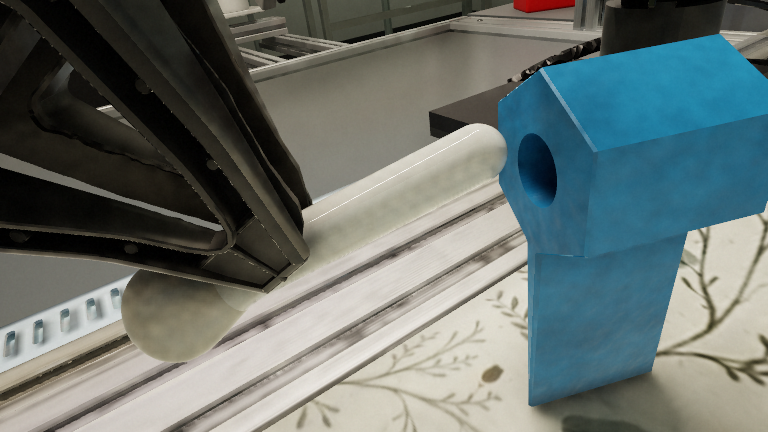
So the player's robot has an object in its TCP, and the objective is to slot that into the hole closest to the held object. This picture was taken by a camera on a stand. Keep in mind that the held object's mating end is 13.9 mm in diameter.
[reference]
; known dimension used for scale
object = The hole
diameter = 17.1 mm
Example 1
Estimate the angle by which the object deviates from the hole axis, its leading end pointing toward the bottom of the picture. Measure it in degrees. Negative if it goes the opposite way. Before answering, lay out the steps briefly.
Leading end at (504, 139)
50 mm back along its center line: (311, 239)
If it were straight, that would be at (277, 187)
The difference has a component of 59.3 px toward the bottom of the picture
At about 4.51 px/mm, that's 59.3 / 4.51 = 13.1 mm
Its rear end leans asin(13.1 / 50) = 15° that way, so its leading end points toward the top of the picture
Final answer: -15
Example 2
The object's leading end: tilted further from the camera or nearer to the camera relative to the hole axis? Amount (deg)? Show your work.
If it were straight, the object would be seen about 66° from end-on
It's seen about 82° from end-on
Its rear end leans 82 - 66 = 16° further from the camera, so its leading end points nearer to the camera
Final answer: 16 deg nearer
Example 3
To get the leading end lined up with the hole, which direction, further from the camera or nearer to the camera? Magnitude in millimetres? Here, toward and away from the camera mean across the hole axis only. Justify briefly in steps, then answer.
Leading end at (504, 139), hole at (535, 171)
Gap along the axis ≈ 6.4 mm
Pushed straight in, it lands at (531, 133)
Its miss has a component of 2.3 px nearer to the camera
Scale that way ≈ 2.16 px/mm
Offset = 2.3 / 2.16 = 1.1 mm
Final answer: 1.1 mm further
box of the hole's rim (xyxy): [517, 133, 557, 207]
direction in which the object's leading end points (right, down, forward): [0.88, -0.45, -0.17]
